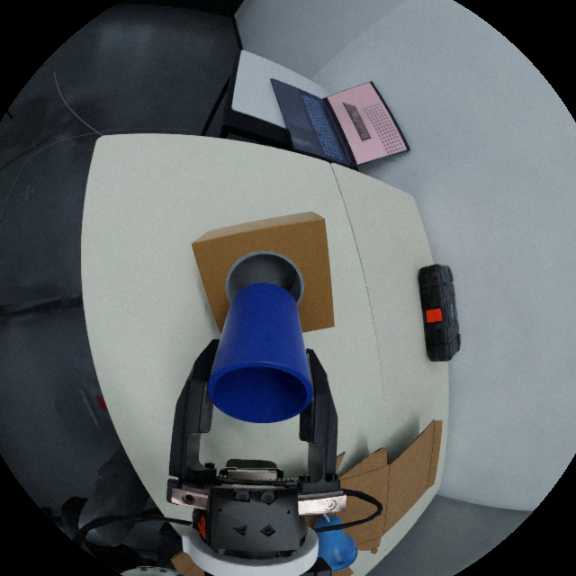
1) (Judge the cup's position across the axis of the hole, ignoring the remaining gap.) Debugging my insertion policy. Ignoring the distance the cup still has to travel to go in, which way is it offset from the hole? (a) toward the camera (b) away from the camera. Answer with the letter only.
b
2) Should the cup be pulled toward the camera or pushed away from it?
pulled
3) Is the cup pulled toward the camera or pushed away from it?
pushed
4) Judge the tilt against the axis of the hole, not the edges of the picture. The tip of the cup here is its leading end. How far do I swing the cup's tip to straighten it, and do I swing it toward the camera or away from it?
2°, away from the camera
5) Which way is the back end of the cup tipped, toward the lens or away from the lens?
Away from the lens
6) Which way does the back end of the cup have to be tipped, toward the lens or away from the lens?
Toward the lens
